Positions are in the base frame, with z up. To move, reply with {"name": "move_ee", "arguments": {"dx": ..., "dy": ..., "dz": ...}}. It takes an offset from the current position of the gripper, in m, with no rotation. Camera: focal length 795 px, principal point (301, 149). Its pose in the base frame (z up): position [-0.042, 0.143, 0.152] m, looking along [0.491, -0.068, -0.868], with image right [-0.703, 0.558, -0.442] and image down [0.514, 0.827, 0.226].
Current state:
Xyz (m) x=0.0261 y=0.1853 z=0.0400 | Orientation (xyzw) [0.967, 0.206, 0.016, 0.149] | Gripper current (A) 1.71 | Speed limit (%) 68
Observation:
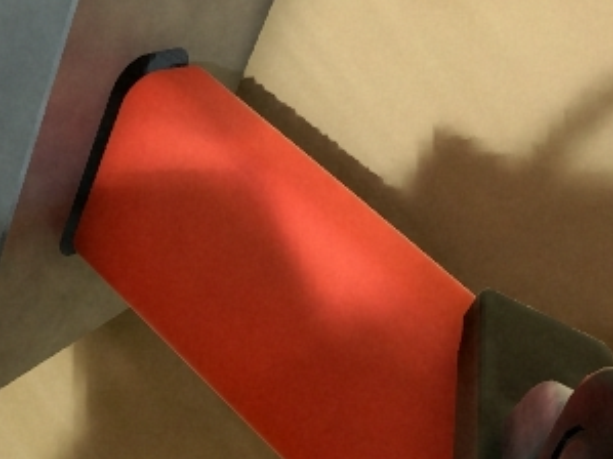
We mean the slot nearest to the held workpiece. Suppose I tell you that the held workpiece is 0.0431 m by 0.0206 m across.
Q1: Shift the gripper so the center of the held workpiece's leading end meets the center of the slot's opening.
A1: {"name": "move_ee", "arguments": {"dx": 0.0002, "dy": -0.0023, "dz": 0.0017}}
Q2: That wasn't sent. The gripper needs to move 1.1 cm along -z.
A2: {"name": "move_ee", "arguments": {"dx": 0.0000, "dy": 0.0000, "dz": -0.0110}}
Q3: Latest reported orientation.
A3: [0.967, 0.206, 0.016, 0.149]
